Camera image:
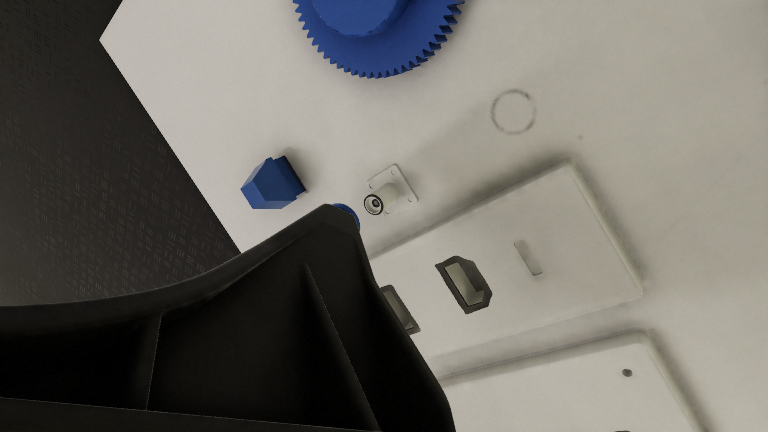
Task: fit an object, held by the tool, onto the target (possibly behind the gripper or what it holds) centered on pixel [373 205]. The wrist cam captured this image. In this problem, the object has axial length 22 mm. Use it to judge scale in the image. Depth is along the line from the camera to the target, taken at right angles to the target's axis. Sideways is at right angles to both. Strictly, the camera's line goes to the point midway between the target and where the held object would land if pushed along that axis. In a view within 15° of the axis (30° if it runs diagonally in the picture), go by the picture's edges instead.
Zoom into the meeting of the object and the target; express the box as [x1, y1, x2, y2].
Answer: [300, 170, 400, 270]
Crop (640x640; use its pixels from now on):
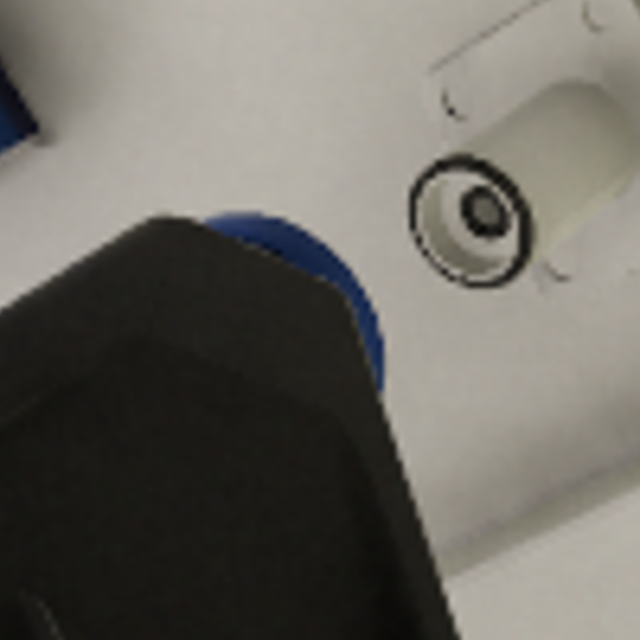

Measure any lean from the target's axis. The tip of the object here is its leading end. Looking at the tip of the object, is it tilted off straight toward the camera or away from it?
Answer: Away
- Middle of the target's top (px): (467, 226)
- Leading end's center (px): (266, 339)
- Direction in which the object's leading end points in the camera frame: [0.40, -0.31, 0.86]
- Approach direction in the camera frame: [0.45, -0.37, 0.81]

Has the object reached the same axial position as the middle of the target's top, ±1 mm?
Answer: No
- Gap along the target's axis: 20.8 mm
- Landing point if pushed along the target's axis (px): (452, 204)
